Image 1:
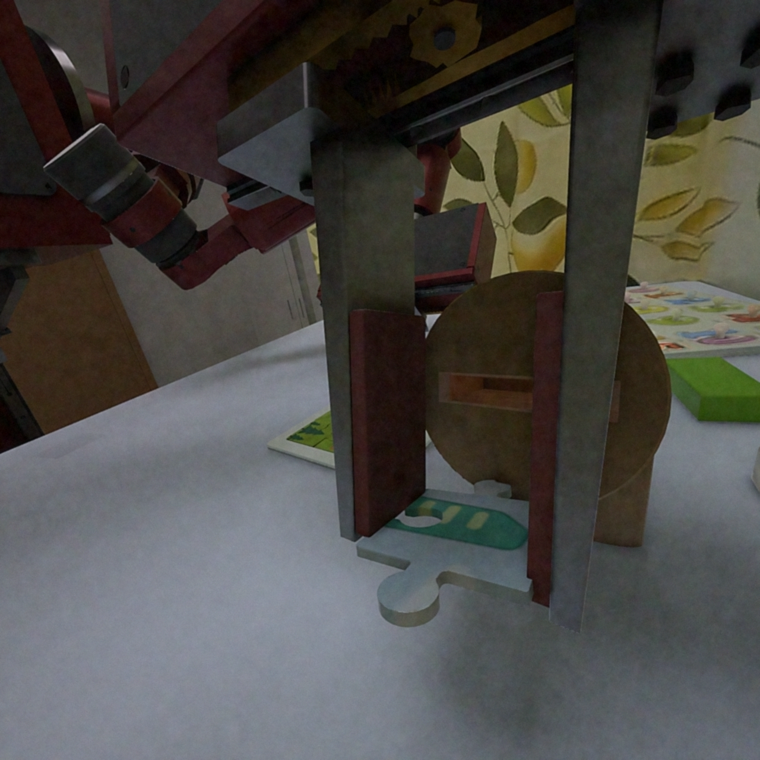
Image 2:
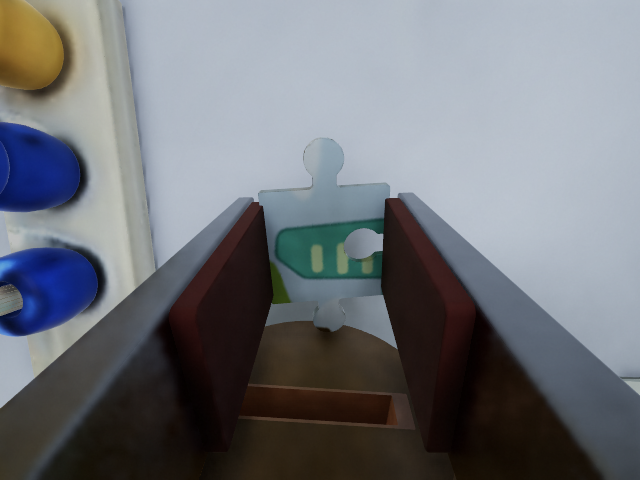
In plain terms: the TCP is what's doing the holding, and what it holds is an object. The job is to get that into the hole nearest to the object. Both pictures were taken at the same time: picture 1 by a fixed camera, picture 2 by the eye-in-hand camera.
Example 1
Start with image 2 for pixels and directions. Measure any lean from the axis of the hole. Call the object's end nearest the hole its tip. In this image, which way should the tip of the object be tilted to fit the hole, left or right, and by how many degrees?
Left, 5.0 degrees
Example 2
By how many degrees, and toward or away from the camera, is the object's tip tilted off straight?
2.2 degrees, away from the camera.
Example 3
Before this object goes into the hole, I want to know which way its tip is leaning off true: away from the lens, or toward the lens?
Away from the lens
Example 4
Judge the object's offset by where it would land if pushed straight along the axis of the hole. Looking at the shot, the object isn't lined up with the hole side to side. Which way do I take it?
Left
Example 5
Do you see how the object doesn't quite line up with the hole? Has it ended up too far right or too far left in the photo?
It's ended up too far right.
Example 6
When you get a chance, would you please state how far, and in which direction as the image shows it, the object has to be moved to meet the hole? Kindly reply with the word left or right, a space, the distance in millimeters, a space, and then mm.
left 3.0 mm
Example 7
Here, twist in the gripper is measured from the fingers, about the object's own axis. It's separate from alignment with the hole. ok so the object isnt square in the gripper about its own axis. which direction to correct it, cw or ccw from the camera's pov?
cw
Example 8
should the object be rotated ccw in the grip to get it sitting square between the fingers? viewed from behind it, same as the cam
no
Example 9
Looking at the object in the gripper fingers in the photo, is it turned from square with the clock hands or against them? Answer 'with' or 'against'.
against
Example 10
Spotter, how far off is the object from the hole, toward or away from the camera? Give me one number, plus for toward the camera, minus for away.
-23.1 mm
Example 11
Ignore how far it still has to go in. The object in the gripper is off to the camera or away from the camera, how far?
Away from the camera, 23.1 mm.
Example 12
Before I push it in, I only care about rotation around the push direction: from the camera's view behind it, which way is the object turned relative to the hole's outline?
Counterclockwise
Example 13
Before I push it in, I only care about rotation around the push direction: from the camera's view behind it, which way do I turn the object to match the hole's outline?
Clockwise
